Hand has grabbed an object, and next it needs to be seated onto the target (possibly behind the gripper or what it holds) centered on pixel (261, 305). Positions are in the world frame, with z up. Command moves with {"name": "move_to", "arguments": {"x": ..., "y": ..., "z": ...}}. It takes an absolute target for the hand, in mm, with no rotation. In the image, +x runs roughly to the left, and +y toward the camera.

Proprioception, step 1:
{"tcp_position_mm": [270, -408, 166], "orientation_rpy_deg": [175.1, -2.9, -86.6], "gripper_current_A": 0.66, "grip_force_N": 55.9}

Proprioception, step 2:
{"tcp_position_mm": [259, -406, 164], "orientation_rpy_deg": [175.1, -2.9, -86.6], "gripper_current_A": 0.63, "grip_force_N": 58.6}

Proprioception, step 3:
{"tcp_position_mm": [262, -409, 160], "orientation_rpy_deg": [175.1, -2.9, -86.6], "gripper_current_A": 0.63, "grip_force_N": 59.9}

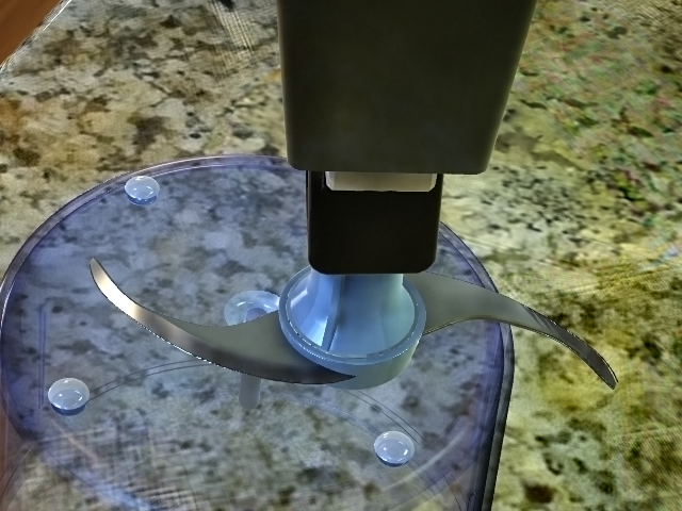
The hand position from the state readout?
[262, -409, 160]
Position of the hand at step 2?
[259, -406, 164]
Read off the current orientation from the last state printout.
[175.1, -2.9, -86.6]
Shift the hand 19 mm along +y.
{"name": "move_to", "arguments": {"x": 262, "y": -390, "z": 160}}
